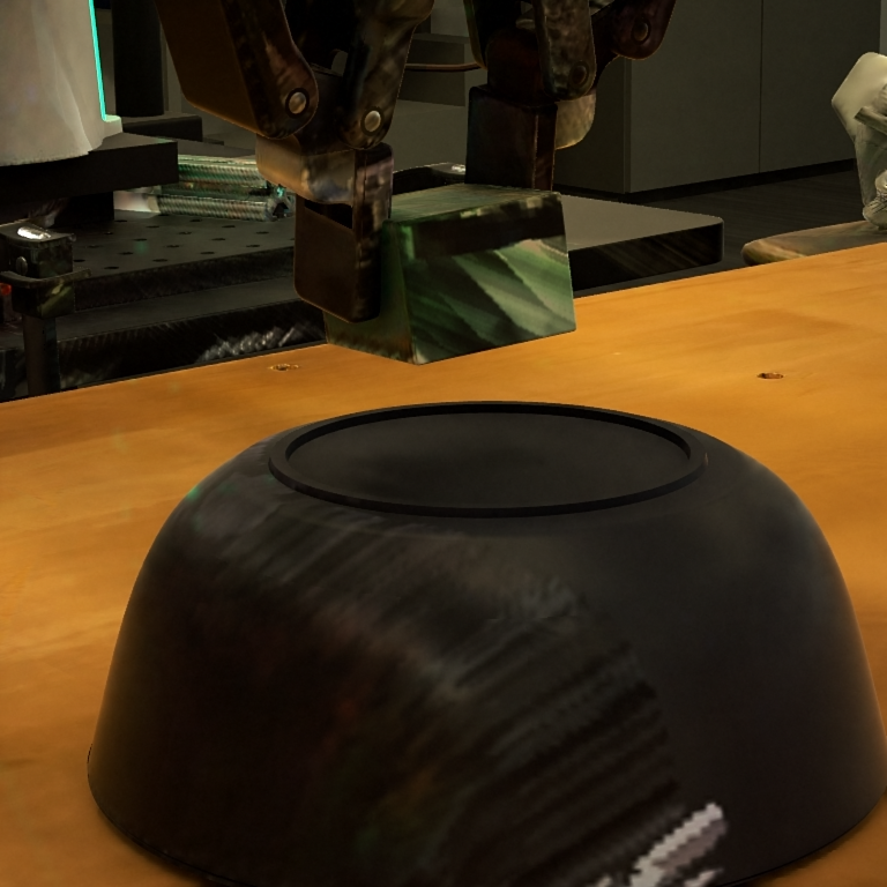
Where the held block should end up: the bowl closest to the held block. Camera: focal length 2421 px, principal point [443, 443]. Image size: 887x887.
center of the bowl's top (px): [484, 459]
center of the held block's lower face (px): [450, 338]
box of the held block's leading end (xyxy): [326, 312, 578, 367]
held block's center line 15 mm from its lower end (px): [441, 266]
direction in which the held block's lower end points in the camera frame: [0.12, 0.97, 0.22]
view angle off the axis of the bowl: 75°
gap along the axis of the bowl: 25.4 mm
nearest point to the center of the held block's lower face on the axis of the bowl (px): [483, 339]
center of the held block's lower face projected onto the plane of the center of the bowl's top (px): [451, 457]
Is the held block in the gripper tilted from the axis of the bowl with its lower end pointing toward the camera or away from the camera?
toward
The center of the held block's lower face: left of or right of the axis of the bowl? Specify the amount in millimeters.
6.8 mm left
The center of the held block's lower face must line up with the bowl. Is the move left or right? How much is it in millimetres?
6.8 mm right
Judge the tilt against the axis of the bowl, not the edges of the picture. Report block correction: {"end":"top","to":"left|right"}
{"end":"top","to":"right"}
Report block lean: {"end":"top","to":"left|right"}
{"end":"top","to":"left"}
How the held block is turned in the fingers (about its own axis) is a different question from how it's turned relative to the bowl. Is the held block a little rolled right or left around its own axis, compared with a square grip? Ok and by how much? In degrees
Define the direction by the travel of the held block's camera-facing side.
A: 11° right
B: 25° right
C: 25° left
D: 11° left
D
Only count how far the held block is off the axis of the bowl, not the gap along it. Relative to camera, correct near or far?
Near
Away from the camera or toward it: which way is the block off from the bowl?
away
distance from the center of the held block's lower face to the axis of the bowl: 7.0 mm
